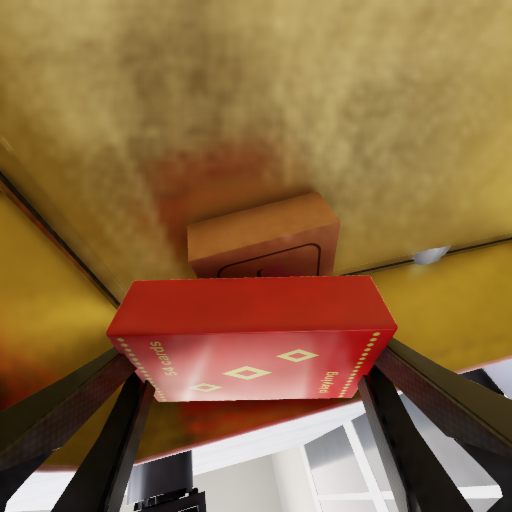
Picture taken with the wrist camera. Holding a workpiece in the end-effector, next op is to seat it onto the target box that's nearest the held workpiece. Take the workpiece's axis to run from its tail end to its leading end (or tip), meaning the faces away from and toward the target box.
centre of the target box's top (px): (273, 286)
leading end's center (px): (253, 320)
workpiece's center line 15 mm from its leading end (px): (253, 354)
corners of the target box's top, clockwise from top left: (186, 261), (342, 219), (329, 302), (226, 331)
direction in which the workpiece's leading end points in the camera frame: [-0.01, -0.64, 0.76]
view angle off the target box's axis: 56°
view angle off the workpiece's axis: 56°
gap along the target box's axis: 12 mm
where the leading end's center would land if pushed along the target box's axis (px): (247, 297)
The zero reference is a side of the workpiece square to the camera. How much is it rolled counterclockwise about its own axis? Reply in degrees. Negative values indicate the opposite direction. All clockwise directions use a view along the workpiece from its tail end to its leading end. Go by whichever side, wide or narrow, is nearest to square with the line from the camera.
1
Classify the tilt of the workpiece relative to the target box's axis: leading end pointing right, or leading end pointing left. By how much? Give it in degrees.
right, 11°
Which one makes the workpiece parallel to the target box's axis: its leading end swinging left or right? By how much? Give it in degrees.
left, 11°
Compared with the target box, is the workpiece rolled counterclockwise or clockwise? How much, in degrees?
clockwise, 8°
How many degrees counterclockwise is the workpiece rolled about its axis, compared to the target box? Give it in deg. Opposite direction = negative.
-8
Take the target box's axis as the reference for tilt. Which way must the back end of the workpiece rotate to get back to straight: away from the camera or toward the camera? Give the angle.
Away from the camera, 8°
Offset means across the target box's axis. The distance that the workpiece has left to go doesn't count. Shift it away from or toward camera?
Toward
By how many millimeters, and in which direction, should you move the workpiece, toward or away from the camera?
2 mm toward the camera
